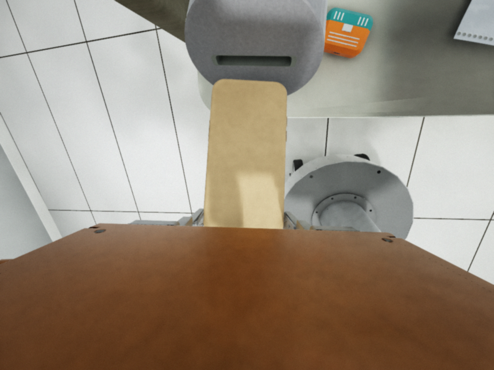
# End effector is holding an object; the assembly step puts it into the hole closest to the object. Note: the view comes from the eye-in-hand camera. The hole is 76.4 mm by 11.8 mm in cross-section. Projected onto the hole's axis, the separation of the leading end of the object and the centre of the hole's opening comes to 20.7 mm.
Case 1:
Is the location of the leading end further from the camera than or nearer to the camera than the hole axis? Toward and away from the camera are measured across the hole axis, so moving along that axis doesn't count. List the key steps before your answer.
Leading end at (250, 82), hole at (252, 60)
Gap along the axis ≈ 20.7 mm
Pushed straight in, it lands at (252, 64)
Its miss has a component of 3.4 px further from the camera
Scale that way ≈ 0.79 px/mm
Offset = 3.4 / 0.79 = 4.3 mm
Answer: Further
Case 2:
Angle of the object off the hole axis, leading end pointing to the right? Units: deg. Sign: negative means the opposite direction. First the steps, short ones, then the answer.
Leading end at (250, 82)
50 mm back along its center line: (247, 129)
If it were straight, that would be at (243, 128)
The difference has a component of 4.1 px to the right
At about 1.02 px/mm, that's 4.1 / 1.02 = 4.0 mm
Its rear end leans asin(4.0 / 50) = 5° that way, so its leading end points to the left
Answer: -5
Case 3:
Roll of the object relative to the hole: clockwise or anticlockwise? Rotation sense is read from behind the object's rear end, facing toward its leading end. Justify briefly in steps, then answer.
Across its leading end, its midline runs from (220, 80) to (280, 84)
Matched to the hole, that would run from (220, 83) to (280, 81)
So it's rolled about 8° clockwise
Answer: Clockwise
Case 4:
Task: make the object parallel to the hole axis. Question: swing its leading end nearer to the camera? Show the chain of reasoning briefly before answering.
If it were straight, the object would be seen about 52° from end-on
It's seen about 55° from end-on
Its rear end leans 55 - 52 = 3° further from the camera, so its leading end points nearer to the camera
Answer: No
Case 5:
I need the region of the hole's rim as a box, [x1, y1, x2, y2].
[214, 55, 292, 66]
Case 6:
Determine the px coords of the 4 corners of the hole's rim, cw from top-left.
(214, 55), (292, 56), (290, 66), (218, 64)
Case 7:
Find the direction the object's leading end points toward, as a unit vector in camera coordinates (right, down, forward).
[0.05, -0.99, 0.10]
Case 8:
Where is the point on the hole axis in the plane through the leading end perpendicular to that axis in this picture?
(250, 79)
